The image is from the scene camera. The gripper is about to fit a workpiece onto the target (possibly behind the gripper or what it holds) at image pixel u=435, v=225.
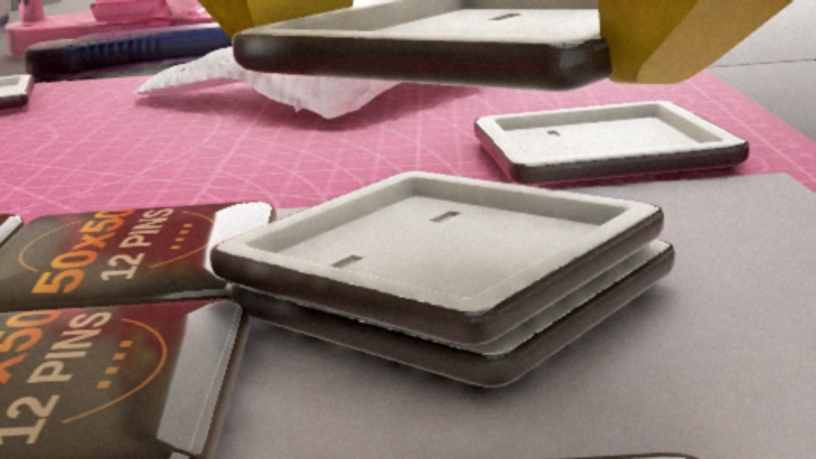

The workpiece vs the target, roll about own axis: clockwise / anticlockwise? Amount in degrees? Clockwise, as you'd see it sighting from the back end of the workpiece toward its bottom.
0°
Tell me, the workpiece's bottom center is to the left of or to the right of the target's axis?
right
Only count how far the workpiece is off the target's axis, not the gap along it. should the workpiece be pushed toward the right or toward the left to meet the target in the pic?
toward the left
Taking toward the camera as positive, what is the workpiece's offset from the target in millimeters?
11.5 mm
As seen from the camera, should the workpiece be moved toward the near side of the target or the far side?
far
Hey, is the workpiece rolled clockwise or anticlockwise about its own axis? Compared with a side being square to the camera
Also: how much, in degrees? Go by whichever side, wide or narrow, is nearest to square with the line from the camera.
clockwise, 34°
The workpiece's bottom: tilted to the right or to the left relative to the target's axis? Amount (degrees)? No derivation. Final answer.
0°
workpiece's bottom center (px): (501, 57)
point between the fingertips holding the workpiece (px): (446, 72)
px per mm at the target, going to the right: 6.8
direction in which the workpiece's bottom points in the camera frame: [0.09, 0.93, 0.35]
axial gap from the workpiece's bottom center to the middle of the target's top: 26.0 mm
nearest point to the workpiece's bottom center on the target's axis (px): (427, 48)
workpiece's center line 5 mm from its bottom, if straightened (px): (500, 17)
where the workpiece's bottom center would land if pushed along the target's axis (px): (505, 249)
